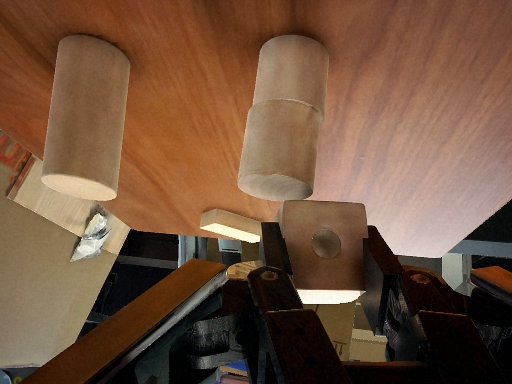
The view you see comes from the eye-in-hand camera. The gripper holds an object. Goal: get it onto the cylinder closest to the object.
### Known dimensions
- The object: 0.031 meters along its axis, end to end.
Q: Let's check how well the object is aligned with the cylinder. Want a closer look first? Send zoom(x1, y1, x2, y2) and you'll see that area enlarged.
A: zoom(180, 94, 470, 384)
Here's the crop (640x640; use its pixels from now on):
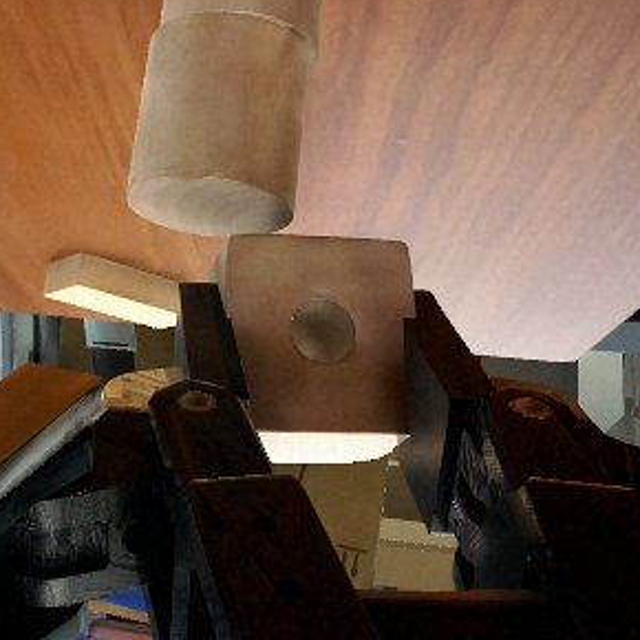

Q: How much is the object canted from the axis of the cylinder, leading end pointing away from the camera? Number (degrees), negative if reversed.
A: 1.9

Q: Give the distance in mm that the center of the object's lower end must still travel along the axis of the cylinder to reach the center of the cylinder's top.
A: 7.7 mm

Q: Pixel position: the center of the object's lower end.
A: (298, 264)

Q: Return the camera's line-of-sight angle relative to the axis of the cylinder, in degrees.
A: 70.3

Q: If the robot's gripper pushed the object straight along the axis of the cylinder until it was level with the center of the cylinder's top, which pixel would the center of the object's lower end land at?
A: (302, 221)

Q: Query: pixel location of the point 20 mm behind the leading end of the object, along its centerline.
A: (302, 383)

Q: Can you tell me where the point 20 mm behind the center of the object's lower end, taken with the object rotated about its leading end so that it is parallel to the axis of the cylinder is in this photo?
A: (288, 383)

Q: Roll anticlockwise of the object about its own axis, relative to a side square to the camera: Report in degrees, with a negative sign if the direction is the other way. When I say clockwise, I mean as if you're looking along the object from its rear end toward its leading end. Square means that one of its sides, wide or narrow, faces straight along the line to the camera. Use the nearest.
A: -13.1

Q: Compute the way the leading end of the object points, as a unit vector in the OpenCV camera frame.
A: [0.01, -0.93, 0.37]

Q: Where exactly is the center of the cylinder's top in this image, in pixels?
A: (209, 210)
